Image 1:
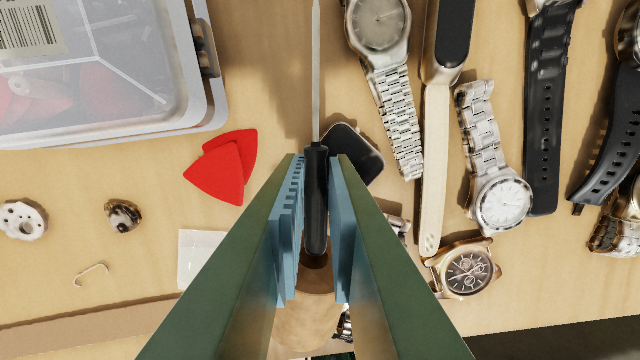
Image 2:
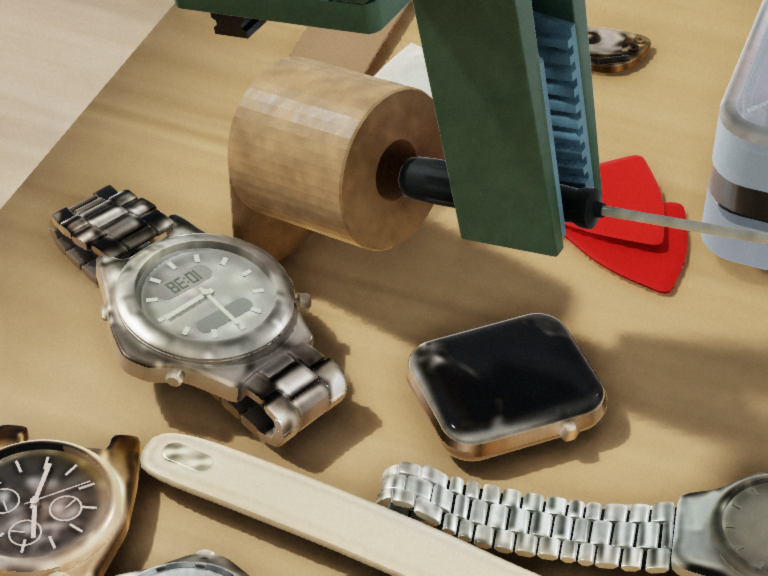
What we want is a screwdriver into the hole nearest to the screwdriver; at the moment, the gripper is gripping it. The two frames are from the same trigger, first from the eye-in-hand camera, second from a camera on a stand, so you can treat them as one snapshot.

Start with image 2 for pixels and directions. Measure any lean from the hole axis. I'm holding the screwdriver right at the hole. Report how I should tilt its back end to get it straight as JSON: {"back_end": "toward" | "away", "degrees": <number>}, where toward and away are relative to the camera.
{"back_end": "toward", "degrees": 7}
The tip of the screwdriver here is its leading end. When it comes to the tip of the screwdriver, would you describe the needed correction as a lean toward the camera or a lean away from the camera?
Away
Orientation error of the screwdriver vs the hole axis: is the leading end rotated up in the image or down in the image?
down
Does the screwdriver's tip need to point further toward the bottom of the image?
No
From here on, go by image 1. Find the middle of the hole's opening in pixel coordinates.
(313, 256)
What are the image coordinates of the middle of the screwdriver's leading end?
(315, 250)
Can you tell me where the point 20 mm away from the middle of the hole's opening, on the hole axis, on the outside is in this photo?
(320, 220)
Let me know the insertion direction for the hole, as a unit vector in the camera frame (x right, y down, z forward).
[-0.18, 0.91, 0.38]
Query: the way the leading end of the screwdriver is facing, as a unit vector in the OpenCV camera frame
[-0.01, 0.92, 0.39]
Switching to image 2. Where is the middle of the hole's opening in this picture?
(396, 170)
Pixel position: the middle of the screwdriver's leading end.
(405, 176)
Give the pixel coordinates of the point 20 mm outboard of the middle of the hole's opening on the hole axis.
(464, 191)
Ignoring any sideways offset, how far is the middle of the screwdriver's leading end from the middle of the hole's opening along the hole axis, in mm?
3 mm
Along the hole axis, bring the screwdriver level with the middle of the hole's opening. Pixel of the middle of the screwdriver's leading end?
(395, 173)
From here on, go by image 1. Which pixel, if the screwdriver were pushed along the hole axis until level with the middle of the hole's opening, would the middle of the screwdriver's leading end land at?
(314, 256)
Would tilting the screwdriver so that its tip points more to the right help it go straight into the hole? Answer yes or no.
no
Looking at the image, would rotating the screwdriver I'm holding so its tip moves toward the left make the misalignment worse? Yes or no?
No
